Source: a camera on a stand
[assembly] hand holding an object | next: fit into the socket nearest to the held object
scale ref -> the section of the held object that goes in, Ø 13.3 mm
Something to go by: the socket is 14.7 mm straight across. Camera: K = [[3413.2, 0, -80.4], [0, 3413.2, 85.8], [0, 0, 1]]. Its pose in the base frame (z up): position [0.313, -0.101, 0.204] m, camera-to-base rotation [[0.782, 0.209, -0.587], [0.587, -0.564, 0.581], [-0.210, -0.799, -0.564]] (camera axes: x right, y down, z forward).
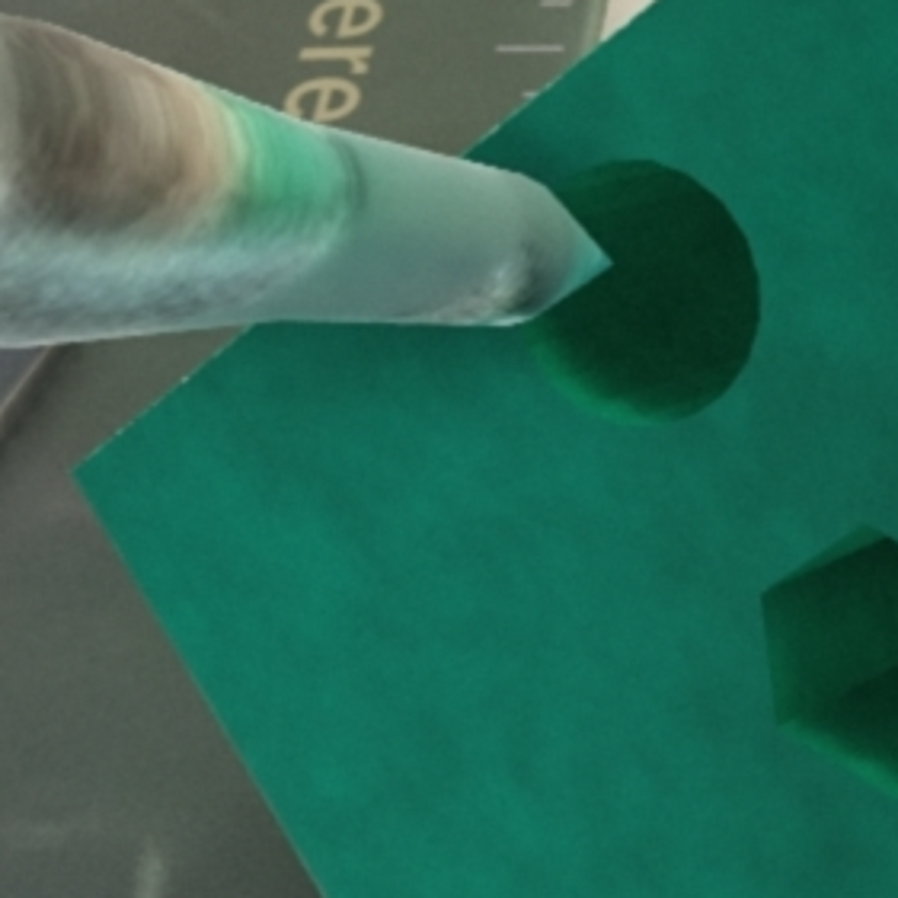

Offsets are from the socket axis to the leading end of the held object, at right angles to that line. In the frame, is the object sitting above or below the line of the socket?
Above

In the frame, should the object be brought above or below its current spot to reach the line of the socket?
Below

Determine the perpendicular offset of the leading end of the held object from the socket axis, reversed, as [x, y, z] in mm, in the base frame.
[0.1, -1.0, -1.7]

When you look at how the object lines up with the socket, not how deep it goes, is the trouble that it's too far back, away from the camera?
No

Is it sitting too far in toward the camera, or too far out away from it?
Too far in toward the camera

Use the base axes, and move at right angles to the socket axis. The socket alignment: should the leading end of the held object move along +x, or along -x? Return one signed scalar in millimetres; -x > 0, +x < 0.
0

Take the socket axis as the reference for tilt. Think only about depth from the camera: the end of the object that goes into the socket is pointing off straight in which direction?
Toward the camera

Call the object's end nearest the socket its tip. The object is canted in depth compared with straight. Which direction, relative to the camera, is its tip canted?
Toward the camera

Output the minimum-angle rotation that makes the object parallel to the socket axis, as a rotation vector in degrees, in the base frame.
[8, 7, 11]

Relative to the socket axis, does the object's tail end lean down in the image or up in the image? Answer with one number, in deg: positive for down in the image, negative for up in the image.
-12.9

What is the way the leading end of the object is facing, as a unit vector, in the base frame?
[0.22, 0.75, -0.62]

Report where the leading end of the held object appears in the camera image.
(613, 263)

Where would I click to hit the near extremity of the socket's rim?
(755, 262)

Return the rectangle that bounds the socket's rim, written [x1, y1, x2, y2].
[513, 159, 759, 425]

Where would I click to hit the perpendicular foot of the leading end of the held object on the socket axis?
(609, 298)

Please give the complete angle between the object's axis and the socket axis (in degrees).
15.2
